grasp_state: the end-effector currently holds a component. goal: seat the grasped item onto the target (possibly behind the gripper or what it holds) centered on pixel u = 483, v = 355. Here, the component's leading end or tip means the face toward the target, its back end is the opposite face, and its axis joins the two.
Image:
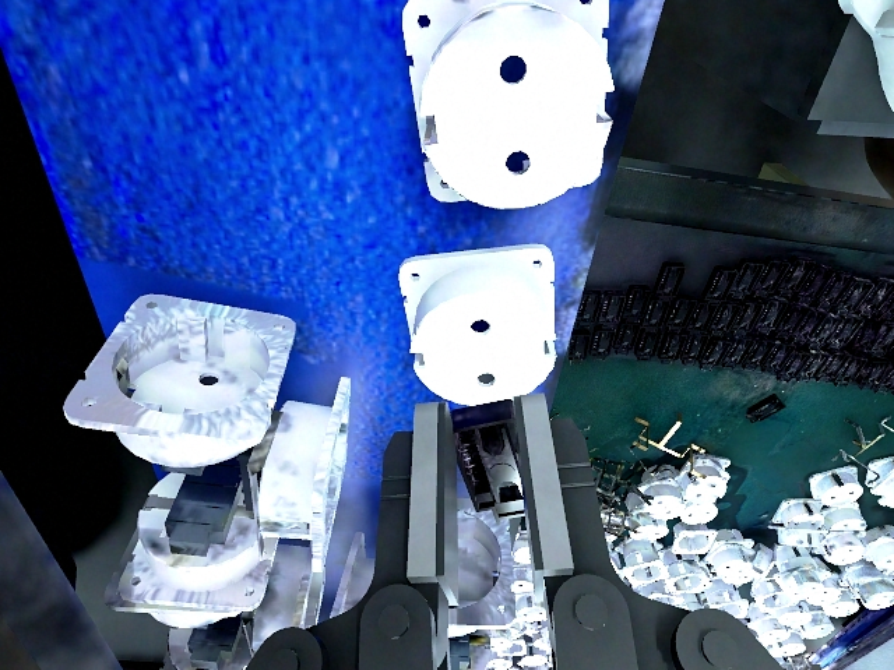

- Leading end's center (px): (496, 452)
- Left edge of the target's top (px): (410, 360)
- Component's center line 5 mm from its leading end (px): (497, 467)
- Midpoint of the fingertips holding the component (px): (483, 445)
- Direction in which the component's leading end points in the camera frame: [0.04, -0.54, 0.84]
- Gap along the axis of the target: 25.9 mm
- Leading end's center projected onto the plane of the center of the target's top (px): (491, 384)
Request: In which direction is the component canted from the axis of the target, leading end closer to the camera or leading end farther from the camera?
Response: Farther
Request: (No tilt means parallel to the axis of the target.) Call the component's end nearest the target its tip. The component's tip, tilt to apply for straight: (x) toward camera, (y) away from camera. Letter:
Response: x
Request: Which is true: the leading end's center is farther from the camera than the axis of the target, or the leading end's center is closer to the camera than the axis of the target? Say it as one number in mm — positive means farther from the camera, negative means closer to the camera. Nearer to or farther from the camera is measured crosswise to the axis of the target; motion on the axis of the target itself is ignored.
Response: 11.6
